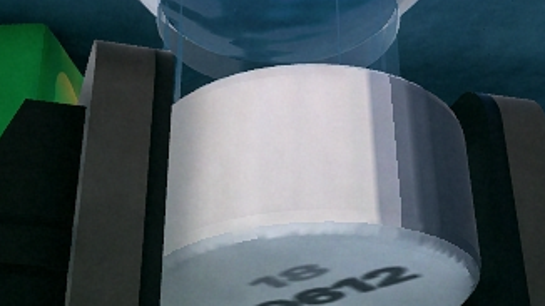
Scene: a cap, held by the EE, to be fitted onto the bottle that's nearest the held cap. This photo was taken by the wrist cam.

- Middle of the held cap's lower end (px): [306, 141]
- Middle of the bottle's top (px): [279, 126]
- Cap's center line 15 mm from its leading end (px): [311, 289]
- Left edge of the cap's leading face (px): [148, 145]
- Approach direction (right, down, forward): [-0.04, -0.84, 0.54]
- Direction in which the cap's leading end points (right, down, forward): [-0.05, -0.84, 0.54]
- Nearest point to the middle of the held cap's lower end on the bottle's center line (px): [279, 151]
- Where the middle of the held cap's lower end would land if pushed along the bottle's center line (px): [305, 116]
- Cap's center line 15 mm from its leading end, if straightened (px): [308, 289]
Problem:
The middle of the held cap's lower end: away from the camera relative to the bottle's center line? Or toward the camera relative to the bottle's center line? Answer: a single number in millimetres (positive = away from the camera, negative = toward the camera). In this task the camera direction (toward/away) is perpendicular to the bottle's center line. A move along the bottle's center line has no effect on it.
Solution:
-2.0
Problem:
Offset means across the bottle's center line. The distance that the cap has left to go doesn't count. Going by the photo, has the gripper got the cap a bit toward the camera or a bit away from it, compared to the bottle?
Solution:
A bit toward the camera, 2.0 mm.
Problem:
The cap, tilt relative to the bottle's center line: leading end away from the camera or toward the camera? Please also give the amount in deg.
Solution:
Toward, 0.2 degrees
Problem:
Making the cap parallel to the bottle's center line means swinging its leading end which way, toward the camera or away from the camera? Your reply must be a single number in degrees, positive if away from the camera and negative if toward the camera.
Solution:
+0.2
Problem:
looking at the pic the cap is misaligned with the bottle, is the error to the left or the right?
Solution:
to the right
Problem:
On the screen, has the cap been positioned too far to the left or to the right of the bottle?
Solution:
It has been positioned too far to the right.
